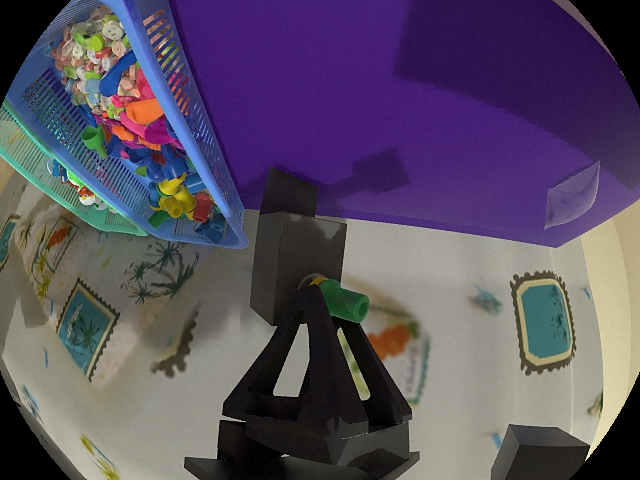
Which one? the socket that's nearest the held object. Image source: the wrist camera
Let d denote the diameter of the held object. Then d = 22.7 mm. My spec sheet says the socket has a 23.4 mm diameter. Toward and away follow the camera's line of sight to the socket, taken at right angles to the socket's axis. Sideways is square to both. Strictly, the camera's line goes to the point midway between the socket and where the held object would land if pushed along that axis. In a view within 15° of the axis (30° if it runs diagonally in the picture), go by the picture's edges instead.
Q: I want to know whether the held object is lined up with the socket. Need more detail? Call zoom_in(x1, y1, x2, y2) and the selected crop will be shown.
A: zoom_in(250, 230, 400, 380)
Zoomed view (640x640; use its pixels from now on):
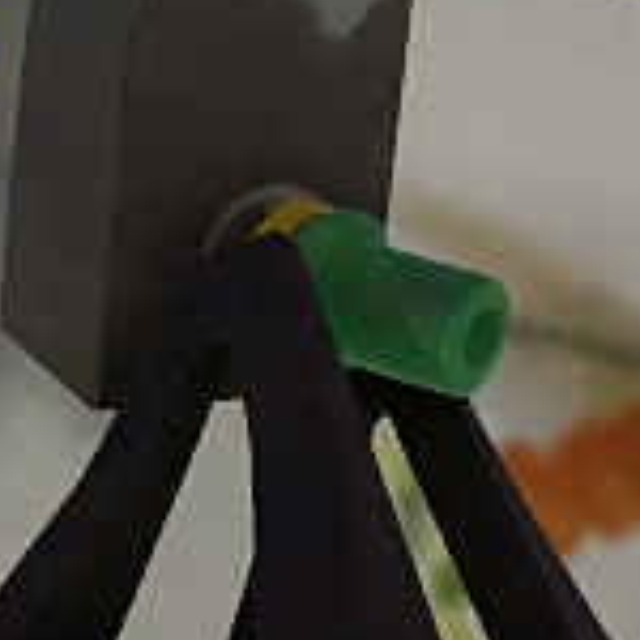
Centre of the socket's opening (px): [273, 271]
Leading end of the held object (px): [287, 278]
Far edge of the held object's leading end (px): [331, 297]
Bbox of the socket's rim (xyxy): [206, 195, 336, 344]
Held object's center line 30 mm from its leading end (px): [472, 336]
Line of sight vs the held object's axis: 52 degrees
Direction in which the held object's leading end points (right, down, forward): [-0.75, -0.10, 0.65]
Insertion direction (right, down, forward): [-0.57, -0.04, 0.82]
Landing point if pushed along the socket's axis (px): [242, 260]
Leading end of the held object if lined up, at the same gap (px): [319, 289]
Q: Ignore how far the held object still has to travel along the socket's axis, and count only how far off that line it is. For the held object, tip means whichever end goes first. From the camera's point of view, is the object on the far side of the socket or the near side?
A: The near side
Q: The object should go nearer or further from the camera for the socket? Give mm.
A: Further, 6 mm.
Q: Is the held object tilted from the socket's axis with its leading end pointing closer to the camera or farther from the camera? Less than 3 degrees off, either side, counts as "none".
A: Closer
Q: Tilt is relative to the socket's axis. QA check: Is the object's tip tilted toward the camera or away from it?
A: The tip is tilted 15° toward the camera.
